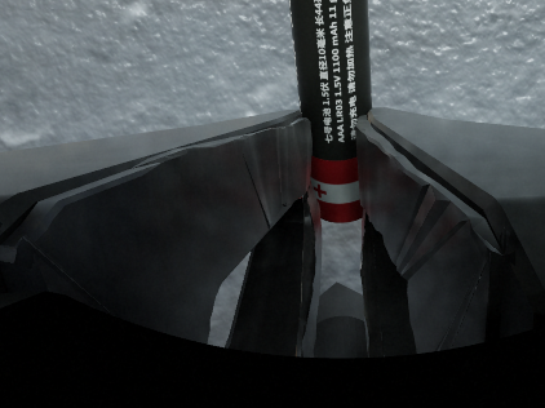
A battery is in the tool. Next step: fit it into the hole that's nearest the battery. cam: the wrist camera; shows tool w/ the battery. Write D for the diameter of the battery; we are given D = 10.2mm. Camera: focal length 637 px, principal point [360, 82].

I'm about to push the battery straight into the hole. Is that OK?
Not yet. Swing the battery's back end 7° away from the viewer, pivoting on its leading end. Move the battery 1.9 mm to the left and 2.0 mm away from the viewer. Then guide it straight in.
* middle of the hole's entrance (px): [340, 340]
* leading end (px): [343, 208]
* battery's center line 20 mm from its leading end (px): [335, 95]
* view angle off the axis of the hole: 47°
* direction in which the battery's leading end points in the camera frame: [0.04, 0.88, 0.47]
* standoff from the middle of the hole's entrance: 27.7 mm
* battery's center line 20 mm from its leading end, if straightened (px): [336, 88]
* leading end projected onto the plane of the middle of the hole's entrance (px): [351, 348]
